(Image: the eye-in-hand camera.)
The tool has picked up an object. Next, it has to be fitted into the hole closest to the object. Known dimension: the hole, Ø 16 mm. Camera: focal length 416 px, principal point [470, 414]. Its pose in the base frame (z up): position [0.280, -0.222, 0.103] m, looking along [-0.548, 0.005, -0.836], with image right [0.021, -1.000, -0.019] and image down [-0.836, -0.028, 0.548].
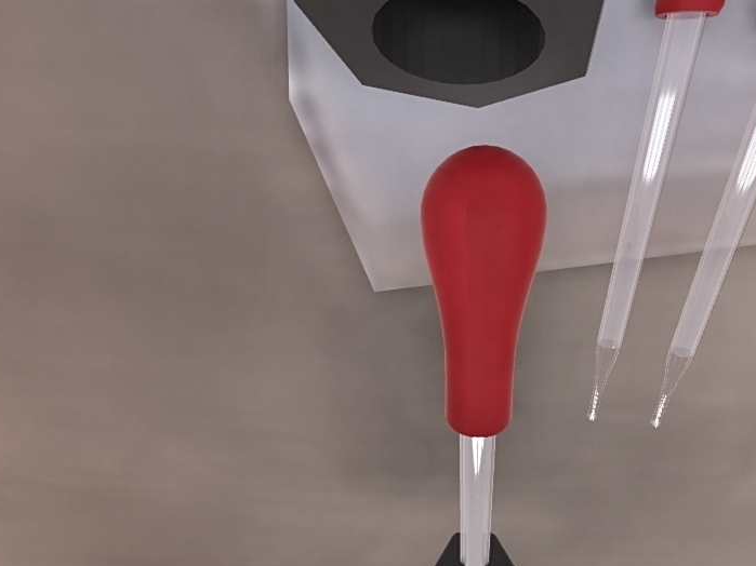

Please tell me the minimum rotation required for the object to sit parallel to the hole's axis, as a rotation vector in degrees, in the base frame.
[0, 17, -1]
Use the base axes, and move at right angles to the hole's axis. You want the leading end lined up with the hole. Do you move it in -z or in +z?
+z
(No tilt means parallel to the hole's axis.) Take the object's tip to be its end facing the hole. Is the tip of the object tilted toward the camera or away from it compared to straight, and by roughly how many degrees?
Toward the camera, 17°
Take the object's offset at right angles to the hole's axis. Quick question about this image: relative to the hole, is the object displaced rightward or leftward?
It's displaced rightward.
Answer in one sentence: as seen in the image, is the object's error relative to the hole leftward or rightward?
Its error is rightward.
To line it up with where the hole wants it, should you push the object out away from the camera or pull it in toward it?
Pull in
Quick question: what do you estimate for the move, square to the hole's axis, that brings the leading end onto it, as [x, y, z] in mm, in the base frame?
[1.7, 2.9, 5.8]
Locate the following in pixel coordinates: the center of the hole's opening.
[458, 43]
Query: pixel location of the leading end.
[485, 144]
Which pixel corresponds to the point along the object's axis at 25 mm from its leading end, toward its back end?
[479, 348]
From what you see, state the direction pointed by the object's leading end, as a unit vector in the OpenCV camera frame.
[0.01, -0.83, -0.55]
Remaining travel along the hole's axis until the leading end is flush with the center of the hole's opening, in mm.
6.5 mm
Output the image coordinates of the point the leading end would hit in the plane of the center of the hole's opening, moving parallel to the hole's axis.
[487, 76]
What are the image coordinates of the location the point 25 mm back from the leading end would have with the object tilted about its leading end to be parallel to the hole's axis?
[478, 364]
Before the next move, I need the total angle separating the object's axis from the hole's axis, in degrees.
17°
